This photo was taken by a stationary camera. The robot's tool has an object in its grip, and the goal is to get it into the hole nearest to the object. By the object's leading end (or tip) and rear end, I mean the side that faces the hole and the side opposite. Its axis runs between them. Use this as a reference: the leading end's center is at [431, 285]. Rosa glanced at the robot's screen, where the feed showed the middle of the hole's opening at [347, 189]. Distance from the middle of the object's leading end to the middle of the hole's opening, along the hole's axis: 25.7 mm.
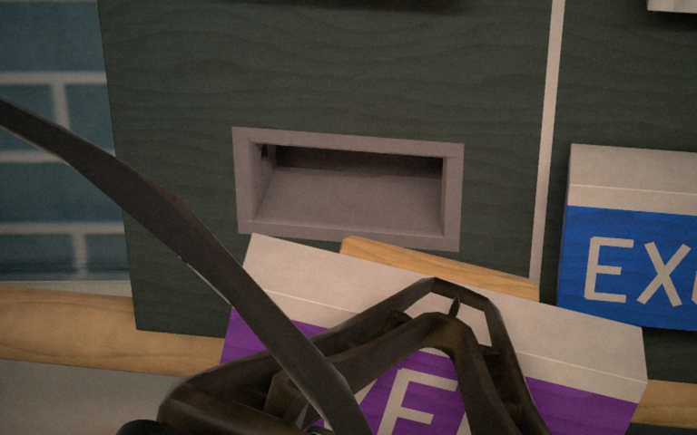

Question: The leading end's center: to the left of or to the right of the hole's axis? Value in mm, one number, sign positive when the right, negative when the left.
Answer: +21.7
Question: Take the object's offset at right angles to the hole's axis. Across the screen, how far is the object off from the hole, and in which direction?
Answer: 21.7 mm to the right
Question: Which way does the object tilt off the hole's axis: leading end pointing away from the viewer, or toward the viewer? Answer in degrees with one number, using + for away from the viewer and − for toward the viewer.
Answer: +1
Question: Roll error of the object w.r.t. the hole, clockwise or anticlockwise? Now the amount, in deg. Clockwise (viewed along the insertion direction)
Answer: Clockwise, 13°
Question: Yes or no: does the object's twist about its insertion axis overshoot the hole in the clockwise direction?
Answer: Yes
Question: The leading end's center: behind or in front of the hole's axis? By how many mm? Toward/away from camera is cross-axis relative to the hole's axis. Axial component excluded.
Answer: Behind, 0.8 mm
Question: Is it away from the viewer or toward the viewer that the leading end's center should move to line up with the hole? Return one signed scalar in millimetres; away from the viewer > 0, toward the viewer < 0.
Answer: -0.8
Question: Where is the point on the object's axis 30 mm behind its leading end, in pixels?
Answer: [422, 382]
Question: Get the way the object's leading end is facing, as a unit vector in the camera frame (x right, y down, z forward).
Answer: [0.10, -0.55, 0.83]
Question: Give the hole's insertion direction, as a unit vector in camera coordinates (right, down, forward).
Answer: [0.16, -0.56, 0.82]
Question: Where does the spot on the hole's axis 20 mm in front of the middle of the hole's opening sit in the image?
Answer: [331, 242]
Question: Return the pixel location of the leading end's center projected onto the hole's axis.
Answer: [327, 258]
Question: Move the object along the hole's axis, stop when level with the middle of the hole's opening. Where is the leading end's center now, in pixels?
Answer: [443, 215]
